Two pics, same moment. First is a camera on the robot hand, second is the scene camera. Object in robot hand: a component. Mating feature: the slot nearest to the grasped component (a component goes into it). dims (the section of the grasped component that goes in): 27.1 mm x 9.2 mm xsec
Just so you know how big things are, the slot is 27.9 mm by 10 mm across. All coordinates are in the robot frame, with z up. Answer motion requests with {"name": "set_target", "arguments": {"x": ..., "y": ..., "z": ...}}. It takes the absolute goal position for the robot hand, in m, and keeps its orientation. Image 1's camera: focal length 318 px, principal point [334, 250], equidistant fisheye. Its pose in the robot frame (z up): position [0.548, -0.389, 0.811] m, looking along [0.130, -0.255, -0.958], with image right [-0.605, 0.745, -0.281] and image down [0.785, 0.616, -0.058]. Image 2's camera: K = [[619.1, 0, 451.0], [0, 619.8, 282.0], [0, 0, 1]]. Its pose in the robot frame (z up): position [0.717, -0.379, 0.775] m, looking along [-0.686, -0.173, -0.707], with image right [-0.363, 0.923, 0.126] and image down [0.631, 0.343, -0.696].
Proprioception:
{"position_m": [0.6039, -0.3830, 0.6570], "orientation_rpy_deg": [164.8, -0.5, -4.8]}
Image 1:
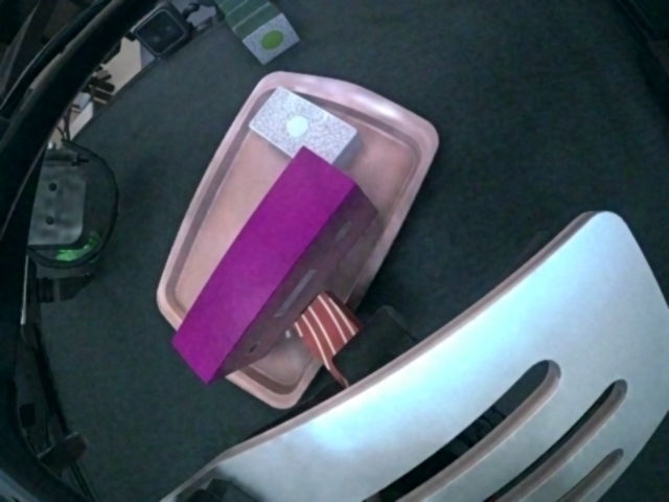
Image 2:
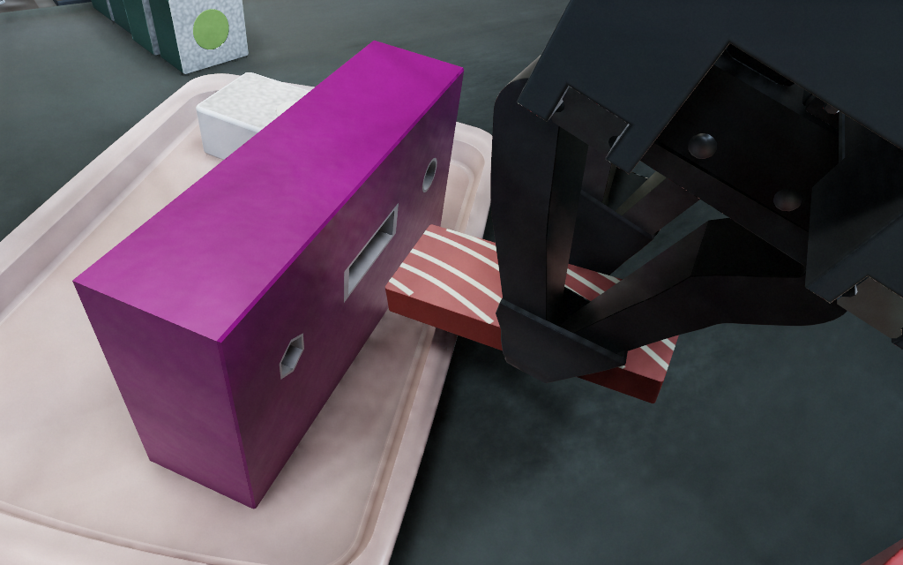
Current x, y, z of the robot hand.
[0.6039, -0.3830, 0.6570]
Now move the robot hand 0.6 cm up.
{"name": "set_target", "arguments": {"x": 0.6039, "y": -0.3830, "z": 0.6630}}
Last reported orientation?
[164.8, -0.5, -4.8]
